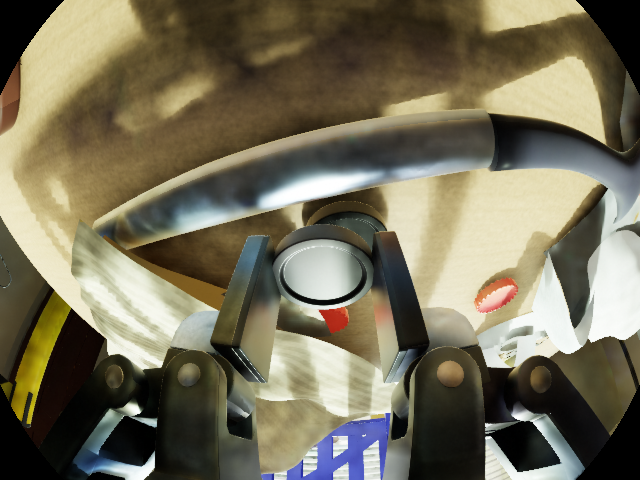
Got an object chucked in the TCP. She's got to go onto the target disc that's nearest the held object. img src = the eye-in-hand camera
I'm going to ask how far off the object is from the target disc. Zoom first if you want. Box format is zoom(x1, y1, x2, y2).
zoom(220, 120, 430, 330)
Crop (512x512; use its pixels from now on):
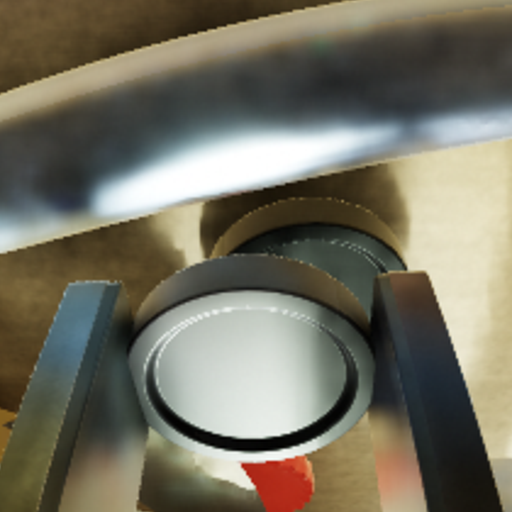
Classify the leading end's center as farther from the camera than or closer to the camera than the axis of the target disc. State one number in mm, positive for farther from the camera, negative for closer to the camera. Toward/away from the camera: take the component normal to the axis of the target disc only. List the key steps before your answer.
Leading end at [251, 352], target disc at [309, 308]
Gap along the axis ≈ 12.1 mm
Pushed straight on, it lands at [251, 290]
Its miss has a component of 21.9 px closer to the camera
Scale that way ≈ 4.89 px/mm
Offset = 21.9 / 4.89 = 4.5 mm
=> -4.5
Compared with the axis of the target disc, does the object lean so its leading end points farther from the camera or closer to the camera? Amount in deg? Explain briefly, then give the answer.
If it were straight, the object would be seen about 48° from end-on
It's seen about 44° from end-on
Its rear end leans 48 - 44 = 4° closer to the camera, so its leading end points farther from the camera
=> Farther, 4°
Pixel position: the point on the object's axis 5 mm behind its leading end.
[251, 380]
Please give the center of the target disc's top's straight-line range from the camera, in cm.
8.9 cm
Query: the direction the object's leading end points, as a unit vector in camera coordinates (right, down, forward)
[0.02, -0.62, 0.78]
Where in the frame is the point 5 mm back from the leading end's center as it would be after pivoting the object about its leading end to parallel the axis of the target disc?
[251, 381]
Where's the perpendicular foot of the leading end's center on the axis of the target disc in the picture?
[316, 370]
